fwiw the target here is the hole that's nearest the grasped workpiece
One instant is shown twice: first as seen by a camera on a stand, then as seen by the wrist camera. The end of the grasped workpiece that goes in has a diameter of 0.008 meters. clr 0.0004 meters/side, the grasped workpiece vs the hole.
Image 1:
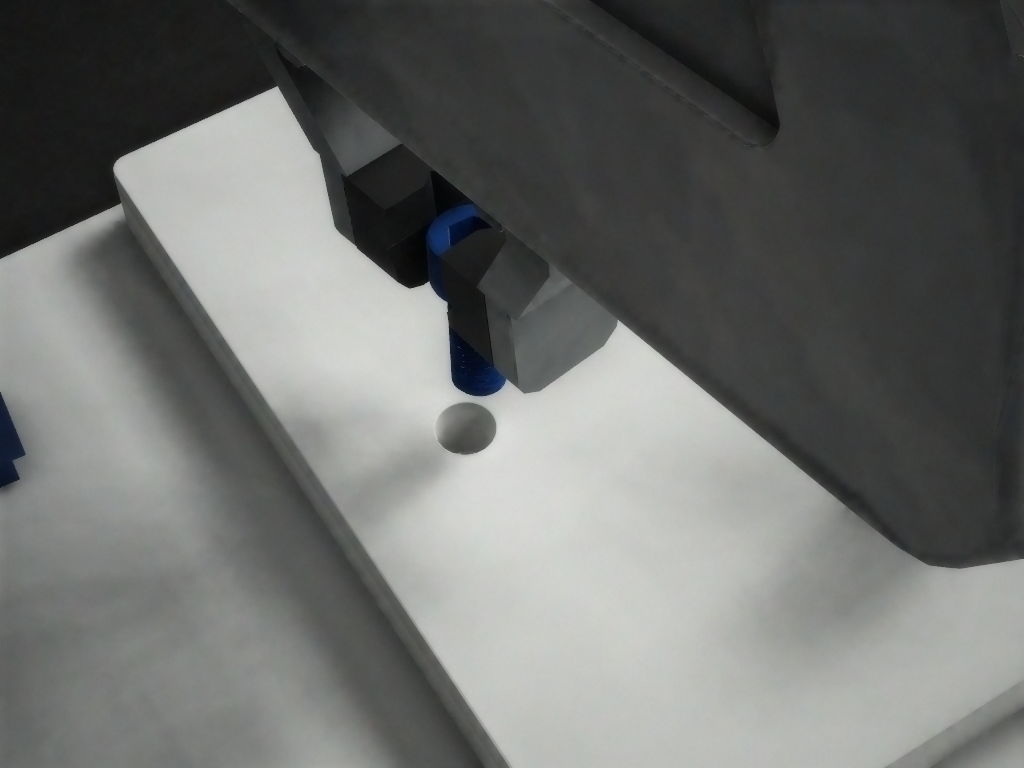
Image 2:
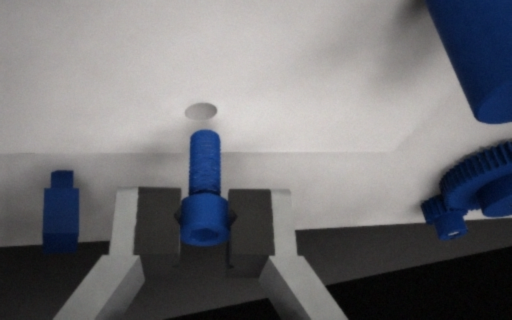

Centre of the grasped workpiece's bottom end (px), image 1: [479, 377]
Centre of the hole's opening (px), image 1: [465, 427]
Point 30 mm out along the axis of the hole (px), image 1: [459, 309]
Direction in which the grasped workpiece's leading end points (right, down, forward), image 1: [0.02, 0.68, 0.74]
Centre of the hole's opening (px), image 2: [201, 112]
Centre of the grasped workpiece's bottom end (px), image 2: [205, 138]
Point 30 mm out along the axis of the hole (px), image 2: [213, 210]
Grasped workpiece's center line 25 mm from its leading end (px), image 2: [204, 223]
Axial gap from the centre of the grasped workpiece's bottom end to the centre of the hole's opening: 10 mm
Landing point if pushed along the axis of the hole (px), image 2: [201, 106]
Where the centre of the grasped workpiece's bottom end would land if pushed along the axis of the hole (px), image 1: [480, 416]
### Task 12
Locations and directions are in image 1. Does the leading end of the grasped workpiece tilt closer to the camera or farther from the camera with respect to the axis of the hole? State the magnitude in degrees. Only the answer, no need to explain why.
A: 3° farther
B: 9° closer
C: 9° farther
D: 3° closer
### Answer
B
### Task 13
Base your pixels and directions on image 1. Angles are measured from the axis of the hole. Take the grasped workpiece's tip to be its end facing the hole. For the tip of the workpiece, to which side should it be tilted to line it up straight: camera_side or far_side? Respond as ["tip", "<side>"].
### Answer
["tip", "far_side"]
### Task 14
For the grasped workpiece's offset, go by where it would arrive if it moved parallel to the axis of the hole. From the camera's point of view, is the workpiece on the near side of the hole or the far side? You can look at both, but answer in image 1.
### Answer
The far side.
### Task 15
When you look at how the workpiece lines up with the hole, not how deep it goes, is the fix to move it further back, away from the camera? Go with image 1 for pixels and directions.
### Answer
No
